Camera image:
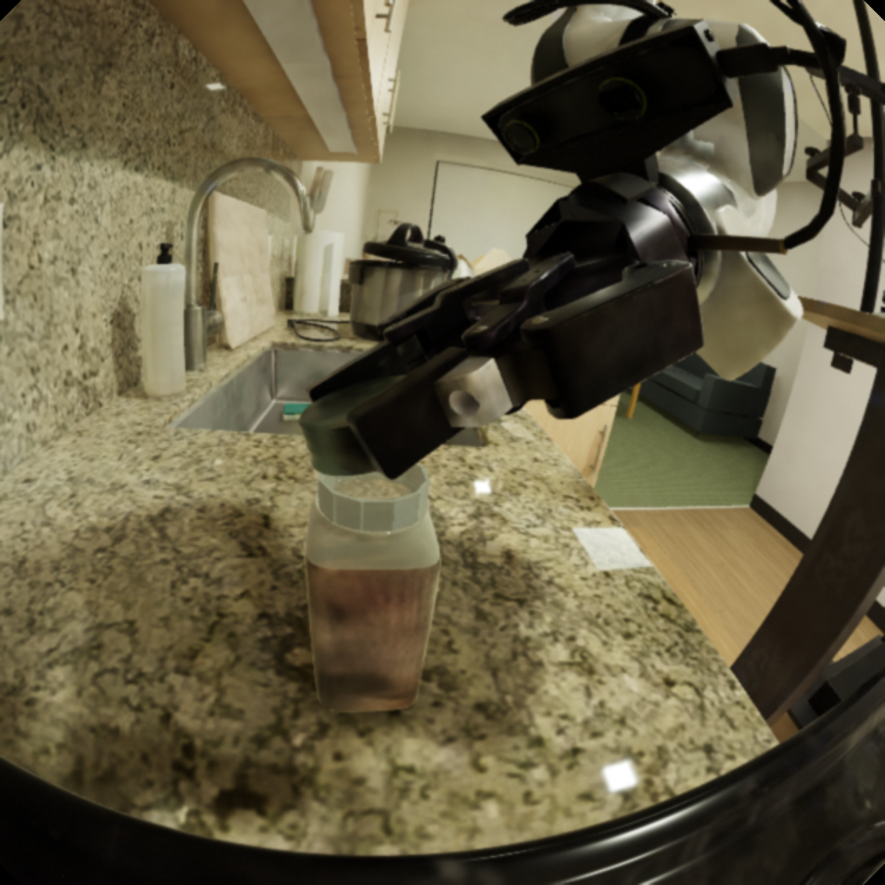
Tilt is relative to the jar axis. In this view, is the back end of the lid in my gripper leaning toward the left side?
Yes

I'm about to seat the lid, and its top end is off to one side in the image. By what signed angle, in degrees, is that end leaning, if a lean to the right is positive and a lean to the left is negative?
-19°

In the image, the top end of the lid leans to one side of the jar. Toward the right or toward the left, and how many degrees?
Toward the left, 19°
